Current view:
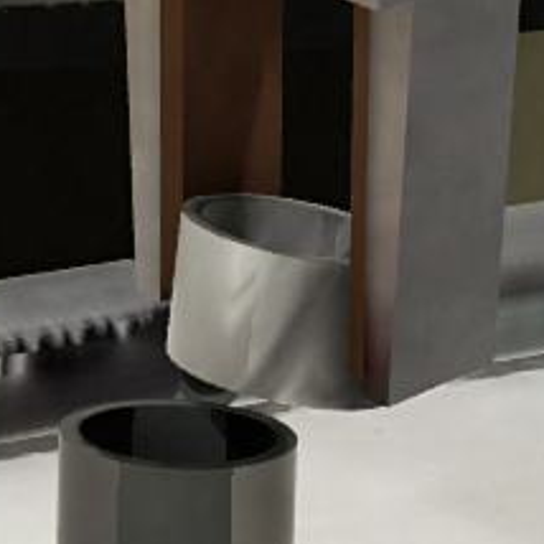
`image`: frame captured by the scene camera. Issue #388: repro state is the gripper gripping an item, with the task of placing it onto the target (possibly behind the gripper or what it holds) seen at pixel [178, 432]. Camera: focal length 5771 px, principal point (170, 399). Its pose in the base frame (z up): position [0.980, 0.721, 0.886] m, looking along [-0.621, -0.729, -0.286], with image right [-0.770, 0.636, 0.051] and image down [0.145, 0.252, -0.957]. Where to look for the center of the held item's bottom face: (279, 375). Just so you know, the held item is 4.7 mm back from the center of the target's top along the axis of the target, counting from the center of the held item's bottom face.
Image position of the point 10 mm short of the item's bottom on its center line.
(293, 288)
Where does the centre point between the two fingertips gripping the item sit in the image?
(313, 318)
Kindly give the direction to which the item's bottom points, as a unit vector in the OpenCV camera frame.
[-0.14, 0.94, 0.30]
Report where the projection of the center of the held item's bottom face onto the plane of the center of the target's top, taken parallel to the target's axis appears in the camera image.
(277, 417)
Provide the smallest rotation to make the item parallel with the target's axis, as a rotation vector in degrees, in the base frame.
[4, 3, 0]
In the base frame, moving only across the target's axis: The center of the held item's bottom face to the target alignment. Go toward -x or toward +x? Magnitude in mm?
13.0 mm +x
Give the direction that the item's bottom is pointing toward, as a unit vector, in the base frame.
[0.06, -0.07, -1.00]
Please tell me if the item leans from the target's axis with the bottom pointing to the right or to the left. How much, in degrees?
5 degrees left
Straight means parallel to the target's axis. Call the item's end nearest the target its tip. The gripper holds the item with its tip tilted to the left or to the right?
The tip is tilted to the left.
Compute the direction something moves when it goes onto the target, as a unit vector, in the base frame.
[0.00, 0.00, -1.00]
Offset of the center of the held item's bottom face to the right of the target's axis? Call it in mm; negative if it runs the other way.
10.6
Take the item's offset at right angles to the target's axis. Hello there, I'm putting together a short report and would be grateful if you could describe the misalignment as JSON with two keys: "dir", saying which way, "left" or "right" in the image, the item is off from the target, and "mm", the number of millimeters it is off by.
{"dir": "right", "mm": 10.6}
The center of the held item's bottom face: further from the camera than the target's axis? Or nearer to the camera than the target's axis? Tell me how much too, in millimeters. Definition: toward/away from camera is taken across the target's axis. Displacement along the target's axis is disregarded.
7.6 mm further
